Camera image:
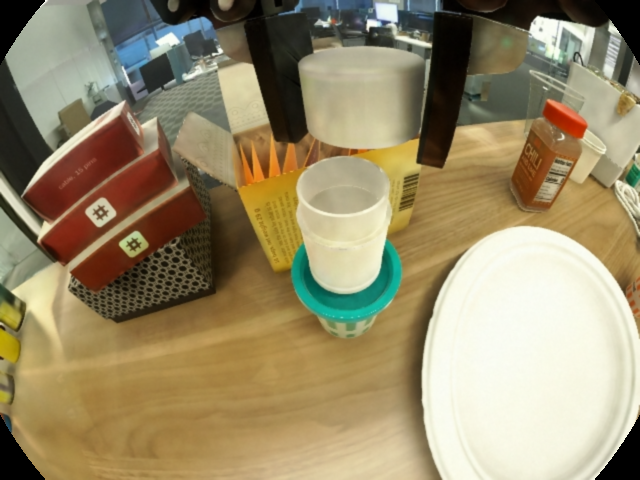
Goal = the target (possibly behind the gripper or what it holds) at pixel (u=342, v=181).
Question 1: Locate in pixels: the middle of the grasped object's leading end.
(363, 120)
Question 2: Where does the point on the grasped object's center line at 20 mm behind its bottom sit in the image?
(361, 53)
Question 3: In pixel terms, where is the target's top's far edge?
(343, 155)
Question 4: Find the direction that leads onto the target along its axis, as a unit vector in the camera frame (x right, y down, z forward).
[0.10, 0.61, 0.79]
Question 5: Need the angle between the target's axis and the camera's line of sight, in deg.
50.9°
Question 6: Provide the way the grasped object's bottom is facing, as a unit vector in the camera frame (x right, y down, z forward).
[0.12, 0.61, 0.78]
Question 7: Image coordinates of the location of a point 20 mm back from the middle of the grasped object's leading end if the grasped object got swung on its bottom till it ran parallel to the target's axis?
(362, 53)
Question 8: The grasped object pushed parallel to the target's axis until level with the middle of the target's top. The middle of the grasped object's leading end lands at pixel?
(363, 169)
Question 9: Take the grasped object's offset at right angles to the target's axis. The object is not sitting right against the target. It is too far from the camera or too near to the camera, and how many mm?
Too far from the camera, by 6 mm.
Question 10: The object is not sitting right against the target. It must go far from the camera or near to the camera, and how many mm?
Near to the camera, by 6 mm.
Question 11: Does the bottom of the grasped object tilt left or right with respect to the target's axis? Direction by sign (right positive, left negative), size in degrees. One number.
0.7
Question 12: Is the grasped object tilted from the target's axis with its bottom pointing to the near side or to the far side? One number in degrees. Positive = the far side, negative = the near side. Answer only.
-0.1
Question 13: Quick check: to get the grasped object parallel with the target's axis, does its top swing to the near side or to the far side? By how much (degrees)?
Near side, 0.1°
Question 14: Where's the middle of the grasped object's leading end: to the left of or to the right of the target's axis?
Right
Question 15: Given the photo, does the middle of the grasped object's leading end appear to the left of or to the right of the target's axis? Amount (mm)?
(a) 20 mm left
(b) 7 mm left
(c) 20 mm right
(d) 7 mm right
d
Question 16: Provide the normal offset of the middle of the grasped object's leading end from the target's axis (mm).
9 mm
